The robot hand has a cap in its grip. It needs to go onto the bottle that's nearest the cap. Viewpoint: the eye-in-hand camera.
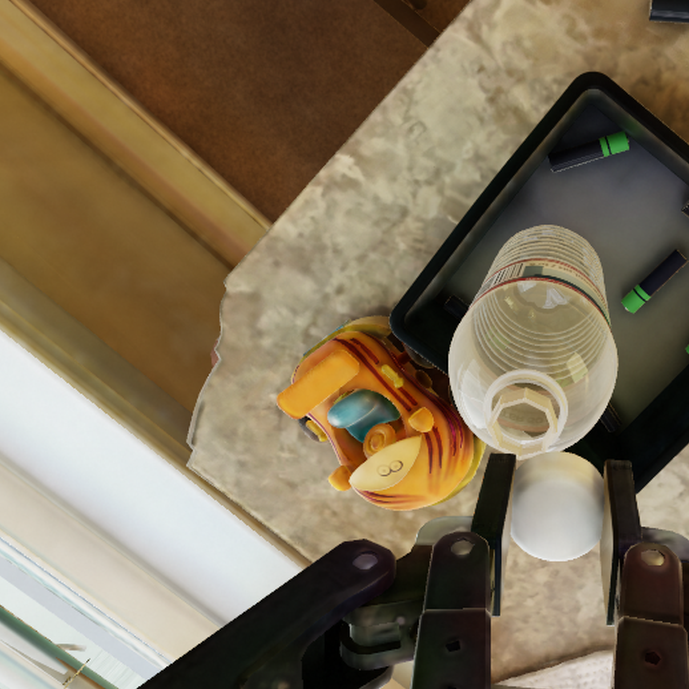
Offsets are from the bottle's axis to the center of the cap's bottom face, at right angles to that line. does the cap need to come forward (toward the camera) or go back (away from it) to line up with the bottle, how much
forward, 2.3 mm

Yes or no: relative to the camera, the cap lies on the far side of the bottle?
Yes

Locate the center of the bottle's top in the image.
(522, 429)

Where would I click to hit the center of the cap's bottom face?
(557, 496)

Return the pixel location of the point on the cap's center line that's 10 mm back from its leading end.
(556, 517)

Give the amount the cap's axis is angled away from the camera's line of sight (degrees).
31.1°

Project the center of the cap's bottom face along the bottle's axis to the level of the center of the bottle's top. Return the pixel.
(559, 440)

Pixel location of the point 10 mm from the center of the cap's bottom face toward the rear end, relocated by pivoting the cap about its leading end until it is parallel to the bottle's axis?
(555, 518)
